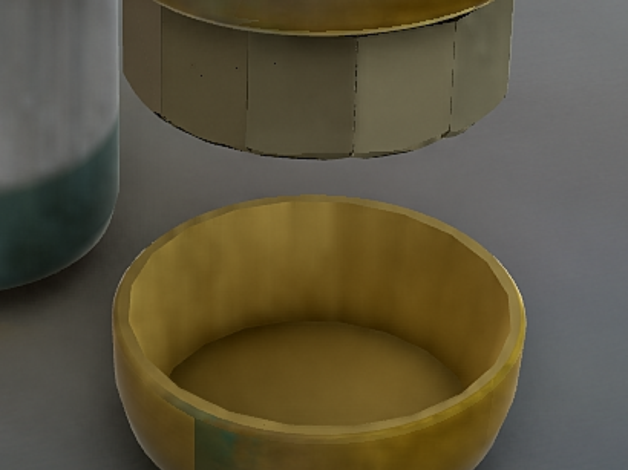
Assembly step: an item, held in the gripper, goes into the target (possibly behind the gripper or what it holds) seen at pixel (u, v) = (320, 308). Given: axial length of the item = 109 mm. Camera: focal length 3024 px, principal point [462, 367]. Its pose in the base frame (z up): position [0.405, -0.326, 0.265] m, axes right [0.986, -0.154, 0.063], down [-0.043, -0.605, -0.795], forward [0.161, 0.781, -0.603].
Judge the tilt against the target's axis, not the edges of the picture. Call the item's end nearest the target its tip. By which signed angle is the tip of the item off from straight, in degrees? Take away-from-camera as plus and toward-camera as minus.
-7°
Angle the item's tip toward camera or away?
away
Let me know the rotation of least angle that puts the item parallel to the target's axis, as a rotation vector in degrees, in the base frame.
[7, 0, 0]
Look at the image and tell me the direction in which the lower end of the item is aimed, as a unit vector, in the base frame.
[-0.01, -0.12, -0.99]
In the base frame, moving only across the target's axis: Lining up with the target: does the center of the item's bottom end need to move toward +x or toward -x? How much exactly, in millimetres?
1 mm +x
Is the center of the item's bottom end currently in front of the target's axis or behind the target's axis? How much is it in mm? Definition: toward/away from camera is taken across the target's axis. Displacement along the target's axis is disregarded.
3 mm behind
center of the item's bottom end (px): [318, 78]
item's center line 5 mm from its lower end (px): [320, 45]
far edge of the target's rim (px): [324, 201]
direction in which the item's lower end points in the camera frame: [-0.05, 0.86, 0.50]
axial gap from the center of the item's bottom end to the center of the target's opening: 38 mm
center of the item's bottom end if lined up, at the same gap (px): [330, 91]
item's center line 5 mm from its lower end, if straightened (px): [320, 47]
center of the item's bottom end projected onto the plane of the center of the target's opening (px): [310, 295]
